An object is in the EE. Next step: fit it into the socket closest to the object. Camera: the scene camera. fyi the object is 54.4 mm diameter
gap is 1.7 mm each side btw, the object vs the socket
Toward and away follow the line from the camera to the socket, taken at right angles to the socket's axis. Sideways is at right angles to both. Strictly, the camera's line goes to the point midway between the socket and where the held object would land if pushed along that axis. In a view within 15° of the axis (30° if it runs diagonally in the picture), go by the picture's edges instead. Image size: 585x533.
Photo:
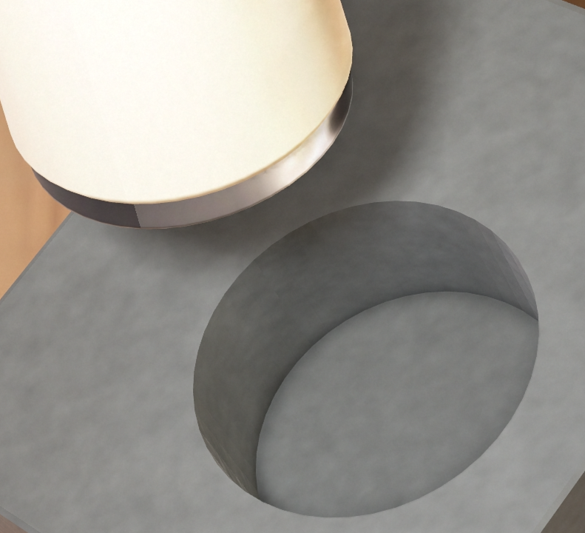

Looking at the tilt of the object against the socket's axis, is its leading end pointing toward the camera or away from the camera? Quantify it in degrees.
toward, 5.7°

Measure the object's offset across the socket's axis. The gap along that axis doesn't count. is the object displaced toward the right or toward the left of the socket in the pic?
toward the left

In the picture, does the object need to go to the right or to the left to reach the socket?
It needs to go to the right.

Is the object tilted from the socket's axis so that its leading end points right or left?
left

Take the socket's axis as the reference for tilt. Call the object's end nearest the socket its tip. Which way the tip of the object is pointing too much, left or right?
It points too much to the left.

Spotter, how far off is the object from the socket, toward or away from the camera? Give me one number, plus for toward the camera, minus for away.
-31 mm

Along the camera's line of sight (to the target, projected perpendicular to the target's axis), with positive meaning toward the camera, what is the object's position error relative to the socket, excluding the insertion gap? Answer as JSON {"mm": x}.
{"mm": -31}

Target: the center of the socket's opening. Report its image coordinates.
(361, 353)

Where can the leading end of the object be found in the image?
(188, 109)

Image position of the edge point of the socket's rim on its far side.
(284, 235)

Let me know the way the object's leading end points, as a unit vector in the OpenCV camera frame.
[0.22, 0.69, 0.69]

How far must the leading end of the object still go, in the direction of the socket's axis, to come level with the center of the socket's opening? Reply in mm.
37 mm

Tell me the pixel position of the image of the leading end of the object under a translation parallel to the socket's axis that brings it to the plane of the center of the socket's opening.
(270, 234)
